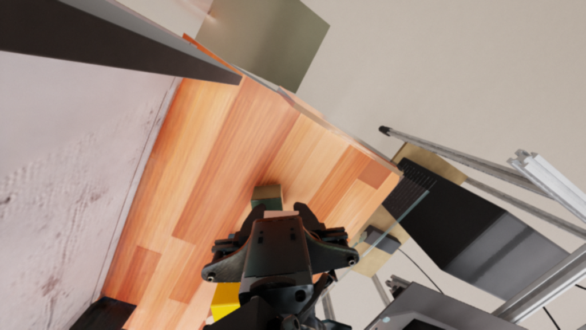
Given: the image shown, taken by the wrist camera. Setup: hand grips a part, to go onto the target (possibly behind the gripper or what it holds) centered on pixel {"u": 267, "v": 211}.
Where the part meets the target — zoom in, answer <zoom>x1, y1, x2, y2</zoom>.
<zoom>220, 160, 330, 270</zoom>
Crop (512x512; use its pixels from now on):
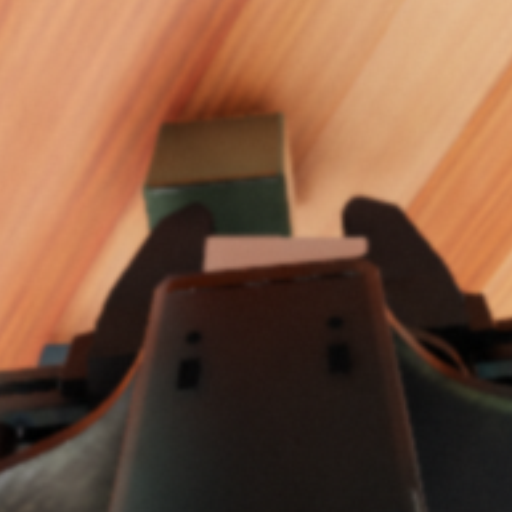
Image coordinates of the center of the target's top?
(221, 240)
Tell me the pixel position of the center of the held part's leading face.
(283, 299)
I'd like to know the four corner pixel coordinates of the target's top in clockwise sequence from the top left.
(139, 187), (285, 173), (298, 290), (160, 304)
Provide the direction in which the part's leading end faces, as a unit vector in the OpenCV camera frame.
[-0.07, -0.37, 0.93]
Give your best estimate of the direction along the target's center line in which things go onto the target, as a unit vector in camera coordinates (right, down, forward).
[-0.06, -0.36, 0.93]
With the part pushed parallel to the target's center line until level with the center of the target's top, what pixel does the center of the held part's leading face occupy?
(283, 239)
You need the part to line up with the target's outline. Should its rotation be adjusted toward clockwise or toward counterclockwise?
It should be adjusted toward counterclockwise.
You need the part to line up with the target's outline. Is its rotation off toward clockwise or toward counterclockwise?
It's off toward clockwise.
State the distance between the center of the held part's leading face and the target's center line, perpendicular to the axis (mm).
13.1
